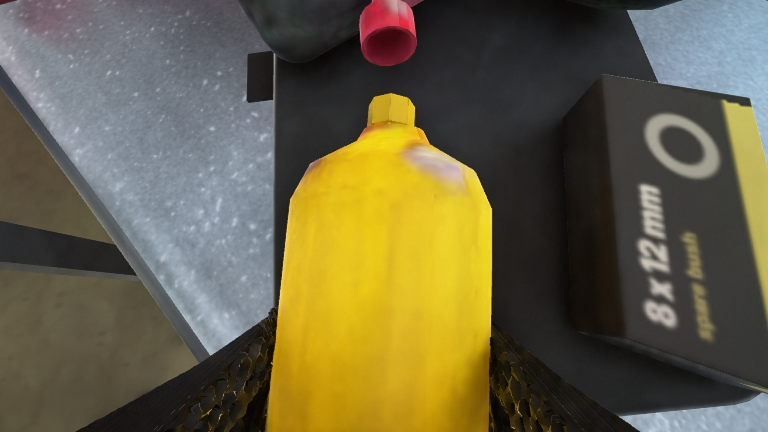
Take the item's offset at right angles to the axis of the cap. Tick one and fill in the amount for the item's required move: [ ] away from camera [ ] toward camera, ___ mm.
Away from camera, 1.9 mm
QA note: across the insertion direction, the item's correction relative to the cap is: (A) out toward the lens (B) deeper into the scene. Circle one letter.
B
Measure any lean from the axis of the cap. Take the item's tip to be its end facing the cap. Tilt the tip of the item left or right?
Left
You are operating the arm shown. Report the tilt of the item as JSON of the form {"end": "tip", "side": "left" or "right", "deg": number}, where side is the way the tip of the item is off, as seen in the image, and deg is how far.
{"end": "tip", "side": "right", "deg": 7}
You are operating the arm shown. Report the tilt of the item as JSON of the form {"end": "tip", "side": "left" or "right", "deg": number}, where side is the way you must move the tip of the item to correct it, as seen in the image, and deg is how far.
{"end": "tip", "side": "left", "deg": 7}
